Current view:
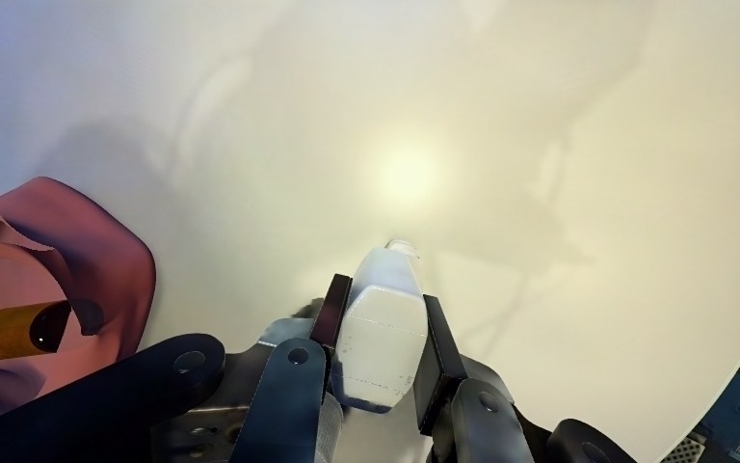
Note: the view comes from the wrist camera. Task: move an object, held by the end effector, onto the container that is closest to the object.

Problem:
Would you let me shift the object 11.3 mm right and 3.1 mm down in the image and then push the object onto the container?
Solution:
Not yet. Tilt the object's back end 10° up in the image, pivoting on its leading end. Then make that move, and push it straight on.
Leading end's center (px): (379, 291)
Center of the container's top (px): (400, 289)
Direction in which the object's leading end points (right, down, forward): [0.05, -0.21, 0.98]
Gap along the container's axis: 15.9 mm
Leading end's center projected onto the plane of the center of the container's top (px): (380, 283)
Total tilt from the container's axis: 10°
